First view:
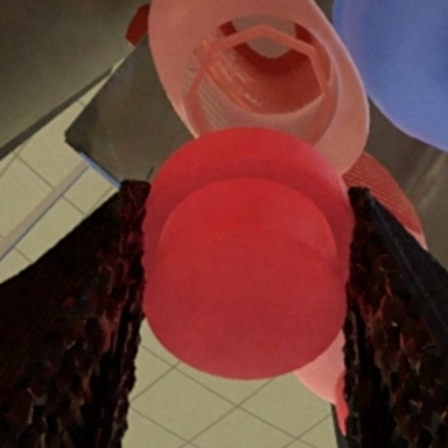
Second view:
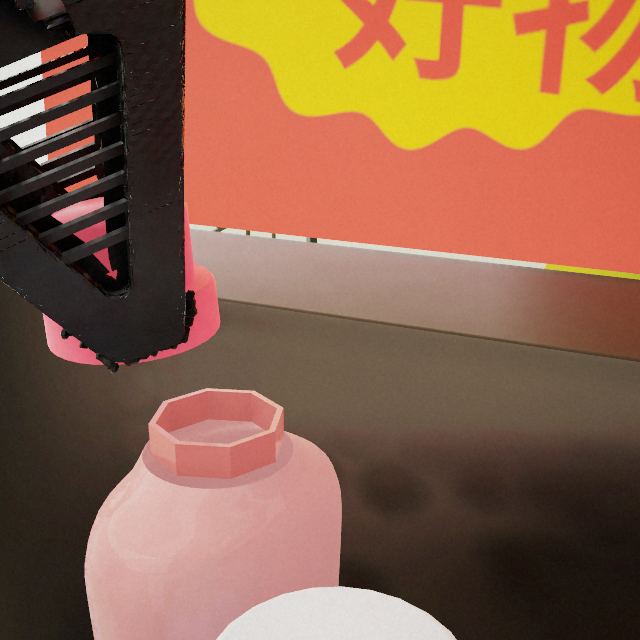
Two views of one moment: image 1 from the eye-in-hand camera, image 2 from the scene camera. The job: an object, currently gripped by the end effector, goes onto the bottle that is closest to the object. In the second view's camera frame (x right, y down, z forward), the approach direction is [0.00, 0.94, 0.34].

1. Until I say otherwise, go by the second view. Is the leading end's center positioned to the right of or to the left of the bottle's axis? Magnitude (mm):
Left, 16.8 mm
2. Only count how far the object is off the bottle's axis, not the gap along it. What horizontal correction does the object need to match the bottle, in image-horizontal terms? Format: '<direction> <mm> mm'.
right 16.8 mm
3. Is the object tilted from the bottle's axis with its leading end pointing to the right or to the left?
Right
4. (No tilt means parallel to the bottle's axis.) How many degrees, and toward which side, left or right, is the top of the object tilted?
3 degrees, left
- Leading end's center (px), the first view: (248, 221)
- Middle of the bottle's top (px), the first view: (260, 101)
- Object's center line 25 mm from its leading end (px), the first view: (244, 307)
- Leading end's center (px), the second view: (135, 330)
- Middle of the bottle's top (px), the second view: (217, 415)
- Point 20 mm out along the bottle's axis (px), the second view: (214, 333)
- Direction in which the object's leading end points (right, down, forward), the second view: [0.05, 0.93, 0.36]
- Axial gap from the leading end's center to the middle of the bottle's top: 21.9 mm
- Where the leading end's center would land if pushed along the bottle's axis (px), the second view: (142, 421)
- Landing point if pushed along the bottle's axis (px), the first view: (249, 177)
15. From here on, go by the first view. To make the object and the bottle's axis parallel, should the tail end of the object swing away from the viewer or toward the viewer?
Toward
